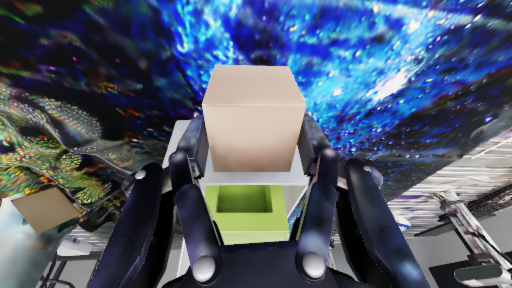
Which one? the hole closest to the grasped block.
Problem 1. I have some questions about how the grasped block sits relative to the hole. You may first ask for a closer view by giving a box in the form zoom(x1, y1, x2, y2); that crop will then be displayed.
zoom(100, 20, 340, 260)
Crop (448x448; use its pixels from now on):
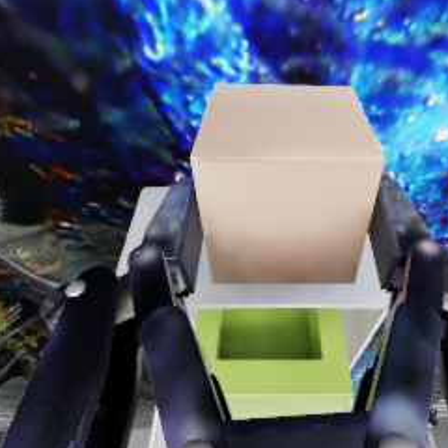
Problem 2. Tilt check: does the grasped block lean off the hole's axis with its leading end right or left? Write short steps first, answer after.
Leading end at [282, 235]
50 mm back along its center line: [285, 137]
If it were straight, that would be at [298, 147]
The difference has a component of 15.0 px left
At about 2.71 px/mm, that's 15.0 / 2.71 = 5.5 mm
Its back end leans asin(5.5 / 50) = 6° that way, so its leading end points right
Final answer: right
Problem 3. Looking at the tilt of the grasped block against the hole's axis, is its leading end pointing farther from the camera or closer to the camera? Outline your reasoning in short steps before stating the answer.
If it were straight, the grasped block would be seen about 40° from end-on
It's seen about 47° from end-on
Its back end leans 47 - 40 = 7° farther from the camera, so its leading end points closer to the camera
Final answer: closer
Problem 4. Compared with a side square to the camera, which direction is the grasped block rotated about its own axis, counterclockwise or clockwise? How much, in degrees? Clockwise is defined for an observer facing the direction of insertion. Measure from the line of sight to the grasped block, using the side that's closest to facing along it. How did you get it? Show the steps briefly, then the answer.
Across its leading end, its midline runs from [220, 234] to [344, 235]
Square to the camera, that would run from [220, 233] to [344, 236]
So it's rolled about 2° counterclockwise
Final answer: counterclockwise, 2°
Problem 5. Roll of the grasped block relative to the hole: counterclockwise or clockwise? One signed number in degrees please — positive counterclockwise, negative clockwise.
-1
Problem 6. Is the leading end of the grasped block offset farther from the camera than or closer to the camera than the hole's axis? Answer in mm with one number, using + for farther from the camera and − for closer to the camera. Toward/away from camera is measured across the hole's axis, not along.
0.4
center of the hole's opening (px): [269, 310]
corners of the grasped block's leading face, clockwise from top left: [226, 196], [336, 197], [355, 284], [211, 285]
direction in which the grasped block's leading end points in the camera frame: [-0.04, 0.74, 0.67]
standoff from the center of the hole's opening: 72.6 mm
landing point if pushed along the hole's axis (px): [269, 309]
